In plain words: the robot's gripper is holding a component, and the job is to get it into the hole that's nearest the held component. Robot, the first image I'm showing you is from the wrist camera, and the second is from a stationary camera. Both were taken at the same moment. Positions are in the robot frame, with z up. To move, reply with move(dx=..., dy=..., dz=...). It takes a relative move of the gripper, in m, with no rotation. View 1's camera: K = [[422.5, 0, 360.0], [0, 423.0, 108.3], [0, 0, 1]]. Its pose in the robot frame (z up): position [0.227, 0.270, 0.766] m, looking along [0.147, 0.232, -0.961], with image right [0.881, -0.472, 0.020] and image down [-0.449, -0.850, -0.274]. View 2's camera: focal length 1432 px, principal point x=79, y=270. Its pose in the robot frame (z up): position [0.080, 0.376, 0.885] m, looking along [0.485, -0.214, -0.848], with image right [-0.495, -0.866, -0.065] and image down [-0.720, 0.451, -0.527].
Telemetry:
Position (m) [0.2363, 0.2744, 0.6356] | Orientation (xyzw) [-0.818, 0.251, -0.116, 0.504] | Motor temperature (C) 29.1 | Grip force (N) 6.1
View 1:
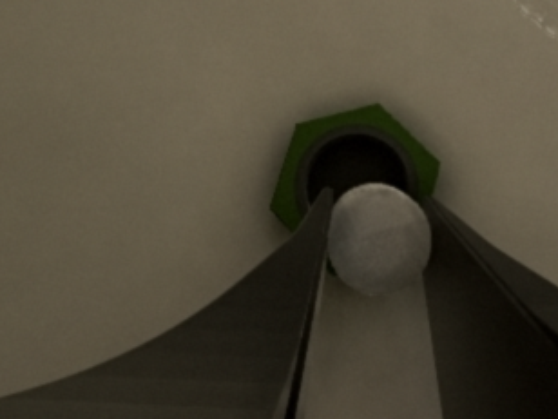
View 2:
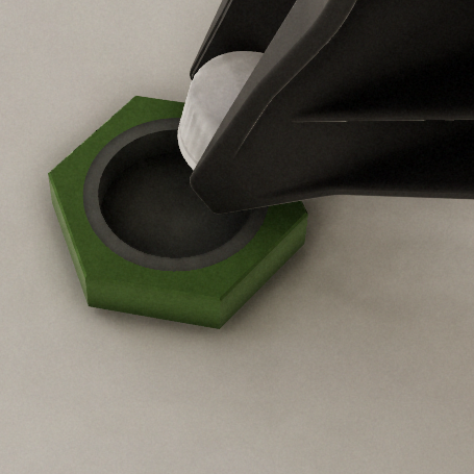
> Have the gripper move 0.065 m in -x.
move(dx=-0.0650, dy=0.0000, dz=0.0000)
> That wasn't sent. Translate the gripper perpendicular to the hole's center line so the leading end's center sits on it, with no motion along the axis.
move(dx=0.0023, dy=0.0156, dz=0.0000)
